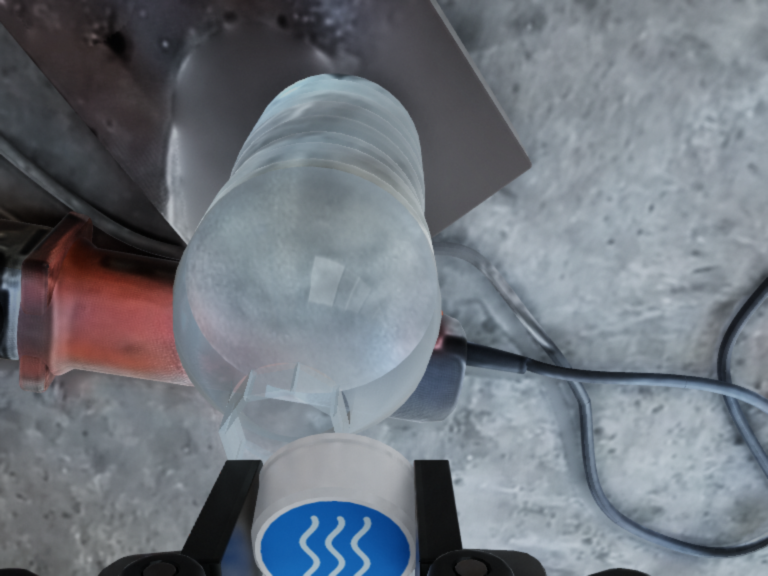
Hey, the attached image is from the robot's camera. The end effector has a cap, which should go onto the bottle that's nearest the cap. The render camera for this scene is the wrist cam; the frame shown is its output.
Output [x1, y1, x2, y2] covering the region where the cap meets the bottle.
[130, 136, 570, 576]
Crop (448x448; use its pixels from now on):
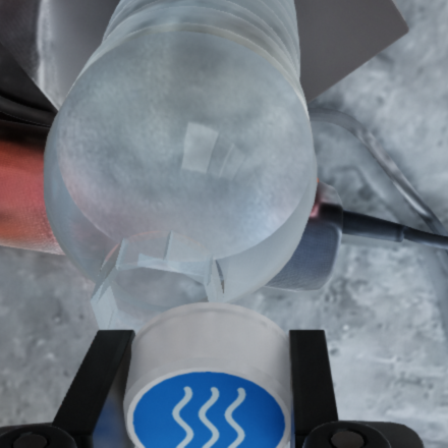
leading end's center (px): (212, 364)
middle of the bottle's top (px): (156, 312)
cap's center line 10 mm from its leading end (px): (209, 406)
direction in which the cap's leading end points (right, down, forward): [0.01, -0.54, 0.84]
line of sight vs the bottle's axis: 36°
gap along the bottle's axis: 11.4 mm
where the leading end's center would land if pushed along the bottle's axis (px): (216, 327)
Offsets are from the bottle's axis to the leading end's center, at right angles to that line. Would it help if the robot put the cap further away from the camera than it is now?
No
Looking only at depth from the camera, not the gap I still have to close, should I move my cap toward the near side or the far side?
Toward the near side.
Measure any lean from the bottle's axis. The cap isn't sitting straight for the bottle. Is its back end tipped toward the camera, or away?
Away
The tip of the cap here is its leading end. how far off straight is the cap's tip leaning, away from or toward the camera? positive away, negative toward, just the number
-8°
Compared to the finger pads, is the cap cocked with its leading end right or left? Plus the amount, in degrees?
0°
